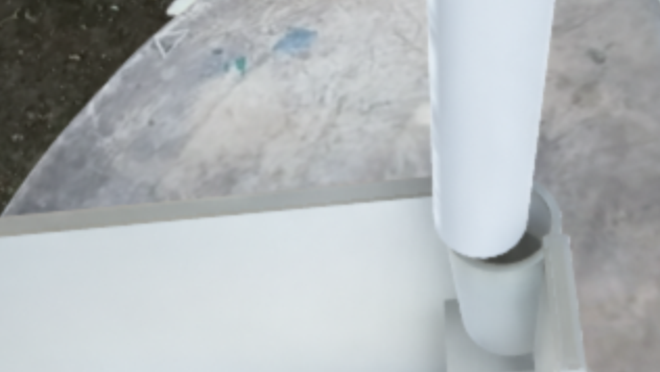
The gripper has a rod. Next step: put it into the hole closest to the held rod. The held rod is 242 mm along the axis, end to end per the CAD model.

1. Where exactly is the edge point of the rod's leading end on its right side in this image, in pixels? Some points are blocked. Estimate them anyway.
(526, 214)
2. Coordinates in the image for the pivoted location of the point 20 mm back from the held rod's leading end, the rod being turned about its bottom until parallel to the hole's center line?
(469, 140)
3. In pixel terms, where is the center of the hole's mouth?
(502, 221)
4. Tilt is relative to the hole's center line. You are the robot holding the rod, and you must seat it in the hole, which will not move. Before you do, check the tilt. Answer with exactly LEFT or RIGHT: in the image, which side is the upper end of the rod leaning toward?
RIGHT
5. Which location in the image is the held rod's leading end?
(480, 218)
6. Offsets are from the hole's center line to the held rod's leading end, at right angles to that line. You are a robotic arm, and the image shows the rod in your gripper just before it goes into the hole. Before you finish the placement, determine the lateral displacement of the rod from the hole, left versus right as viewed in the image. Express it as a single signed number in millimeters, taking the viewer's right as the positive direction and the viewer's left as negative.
-3 mm
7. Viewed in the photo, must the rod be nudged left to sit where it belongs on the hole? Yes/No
No
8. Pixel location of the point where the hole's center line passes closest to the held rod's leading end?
(501, 214)
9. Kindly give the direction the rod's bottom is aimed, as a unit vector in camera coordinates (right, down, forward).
[-0.04, 0.55, 0.83]
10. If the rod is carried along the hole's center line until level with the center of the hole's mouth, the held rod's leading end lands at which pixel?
(481, 224)
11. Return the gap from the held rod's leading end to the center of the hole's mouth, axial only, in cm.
0.2
